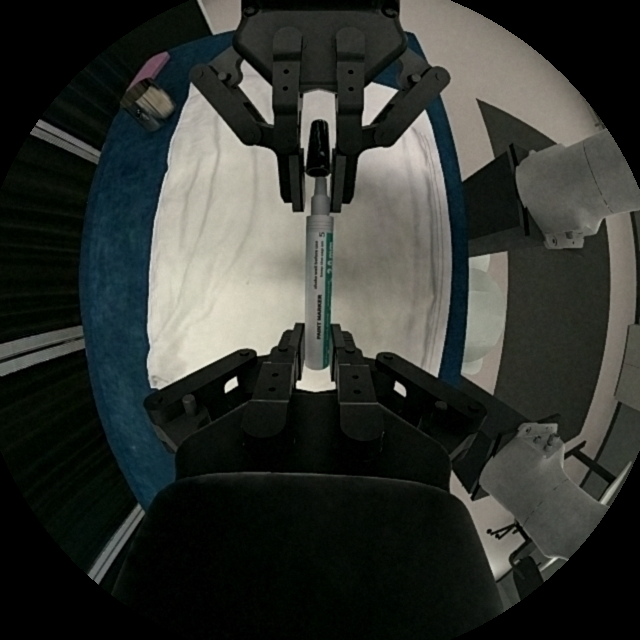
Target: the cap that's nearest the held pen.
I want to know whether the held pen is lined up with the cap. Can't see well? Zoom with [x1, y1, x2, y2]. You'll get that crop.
[280, 120, 380, 220]
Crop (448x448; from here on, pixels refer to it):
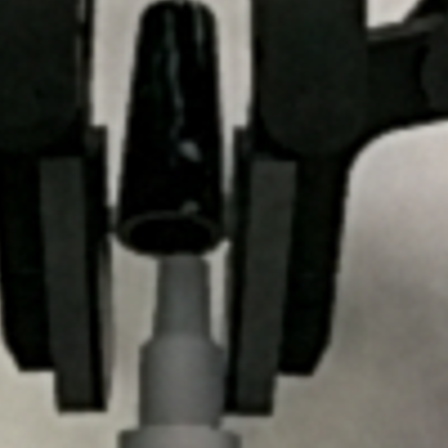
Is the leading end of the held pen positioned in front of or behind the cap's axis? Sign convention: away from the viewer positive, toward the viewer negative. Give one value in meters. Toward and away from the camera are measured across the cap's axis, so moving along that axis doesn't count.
-0.0076
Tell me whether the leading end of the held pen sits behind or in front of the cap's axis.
In front
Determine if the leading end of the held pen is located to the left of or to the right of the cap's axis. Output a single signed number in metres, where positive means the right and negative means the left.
+0.0020
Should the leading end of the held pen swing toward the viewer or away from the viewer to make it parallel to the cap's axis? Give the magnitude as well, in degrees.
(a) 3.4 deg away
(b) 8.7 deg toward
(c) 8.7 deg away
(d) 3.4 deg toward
c
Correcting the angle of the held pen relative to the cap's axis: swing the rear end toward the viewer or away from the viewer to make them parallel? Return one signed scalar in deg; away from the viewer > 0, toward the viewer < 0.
-8.7
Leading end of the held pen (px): (185, 218)
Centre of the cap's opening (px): (170, 236)
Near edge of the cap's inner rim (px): (170, 217)
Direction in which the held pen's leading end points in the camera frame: [0.02, -0.96, -0.28]
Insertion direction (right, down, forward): [0.02, -0.99, -0.13]
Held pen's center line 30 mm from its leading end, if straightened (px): (179, 415)
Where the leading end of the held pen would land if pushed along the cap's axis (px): (185, 211)
